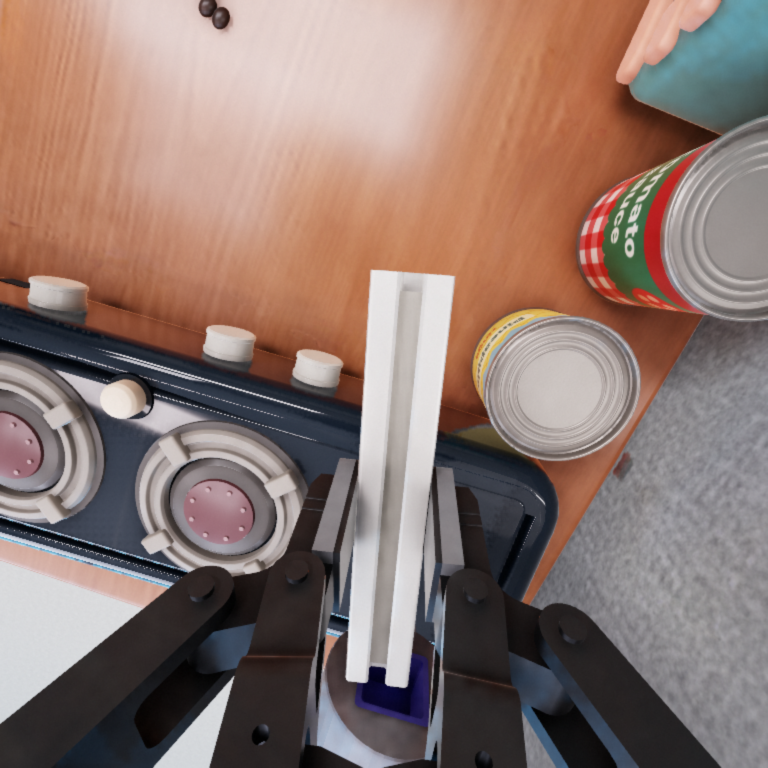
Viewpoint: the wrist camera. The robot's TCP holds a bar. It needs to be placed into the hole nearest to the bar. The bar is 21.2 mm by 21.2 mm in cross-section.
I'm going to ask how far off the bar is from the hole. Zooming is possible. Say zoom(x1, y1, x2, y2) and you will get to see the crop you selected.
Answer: zoom(210, 460, 510, 760)
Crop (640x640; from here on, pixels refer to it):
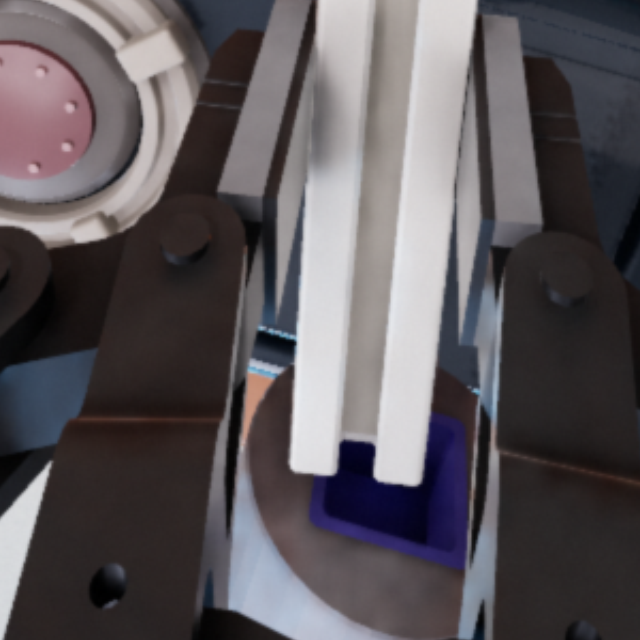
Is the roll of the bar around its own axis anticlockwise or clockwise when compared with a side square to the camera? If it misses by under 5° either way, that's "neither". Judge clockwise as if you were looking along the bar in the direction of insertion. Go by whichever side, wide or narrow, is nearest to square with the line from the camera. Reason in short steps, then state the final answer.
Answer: Across its leading end, its midline runs from (297, 410) to (422, 424)
Square to the camera, that would run from (297, 410) to (422, 425)
So it's rolled about 0°
Final answer: neither
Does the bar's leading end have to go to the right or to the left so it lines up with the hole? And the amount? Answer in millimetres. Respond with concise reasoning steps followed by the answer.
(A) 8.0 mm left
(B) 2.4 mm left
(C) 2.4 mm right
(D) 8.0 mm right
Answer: Leading end at (360, 417), hole at (392, 468)
Gap along the axis ≈ 10.4 mm
Pushed straight in, it lands at (343, 463)
Its miss has a component of 48.3 px to the left
Scale that way ≈ 6.04 px/mm
Offset = 48.3 / 6.04 = 8.0 mm
Final answer: D
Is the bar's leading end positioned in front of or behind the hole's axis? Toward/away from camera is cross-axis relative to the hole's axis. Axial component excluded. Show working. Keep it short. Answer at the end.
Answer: Leading end at (360, 417), hole at (392, 468)
Gap along the axis ≈ 10.4 mm
Pushed straight in, it lands at (343, 463)
Its miss has a component of 19.2 px toward the viewer
Scale that way ≈ 5.25 px/mm
Offset = 19.2 / 5.25 = 3.7 mm
Final answer: in front
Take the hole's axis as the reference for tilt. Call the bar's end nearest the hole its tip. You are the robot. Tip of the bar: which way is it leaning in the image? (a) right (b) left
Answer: a
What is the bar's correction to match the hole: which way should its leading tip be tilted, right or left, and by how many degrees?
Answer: Left, 11 degrees
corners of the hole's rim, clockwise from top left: (338, 393), (454, 428), (455, 554), (321, 514)
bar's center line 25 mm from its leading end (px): (370, 296)
